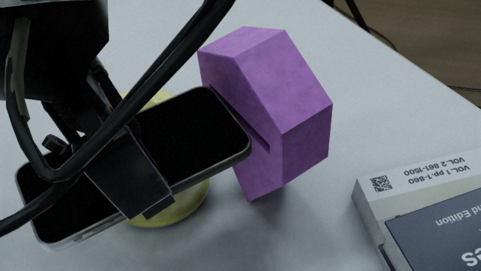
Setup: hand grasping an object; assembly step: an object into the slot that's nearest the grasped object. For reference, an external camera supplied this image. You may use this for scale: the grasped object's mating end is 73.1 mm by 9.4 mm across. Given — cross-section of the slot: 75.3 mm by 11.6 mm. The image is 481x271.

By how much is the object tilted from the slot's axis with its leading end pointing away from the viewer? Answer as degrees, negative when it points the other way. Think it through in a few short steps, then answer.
If it were straight, the object would be seen about 71° from end-on
It's seen about 74° from end-on
Its tail end leans 74 - 71 = 3° away from the viewer, so its leading end points toward the viewer
Answer: -3

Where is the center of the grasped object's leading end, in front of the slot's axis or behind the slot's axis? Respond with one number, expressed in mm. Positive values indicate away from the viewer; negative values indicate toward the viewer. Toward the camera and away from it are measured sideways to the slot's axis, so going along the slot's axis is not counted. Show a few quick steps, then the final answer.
Leading end at [231, 115], slot at [238, 117]
Gap along the axis ≈ 8.4 mm
Pushed straight in, it lands at [241, 110]
Its miss has a component of 6.4 px toward the viewer
Scale that way ≈ 0.48 px/mm
Offset = 6.4 / 0.48 = 13.3 mm
Answer: -13.3

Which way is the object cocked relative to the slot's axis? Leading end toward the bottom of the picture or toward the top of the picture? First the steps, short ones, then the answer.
Leading end at [231, 115]
50 mm back along its center line: [167, 146]
If it were straight, that would be at [170, 150]
The difference has a component of 6.0 px toward the top of the picture
At about 1.49 px/mm, that's 6.0 / 1.49 = 4.0 mm
Its tail end leans asin(4.0 / 50) = 5° that way, so its leading end points toward the bottom of the picture
Answer: Down

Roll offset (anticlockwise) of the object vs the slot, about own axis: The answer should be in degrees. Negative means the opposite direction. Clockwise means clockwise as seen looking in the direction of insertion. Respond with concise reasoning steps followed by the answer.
Across its leading end, its midline runs from [211, 90] to [253, 143]
Matched to the slot, that would run from [211, 89] to [253, 144]
So it's rolled about 2° anticlockwise
Answer: +2

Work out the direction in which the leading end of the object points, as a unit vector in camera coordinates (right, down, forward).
[0.87, -0.42, 0.28]
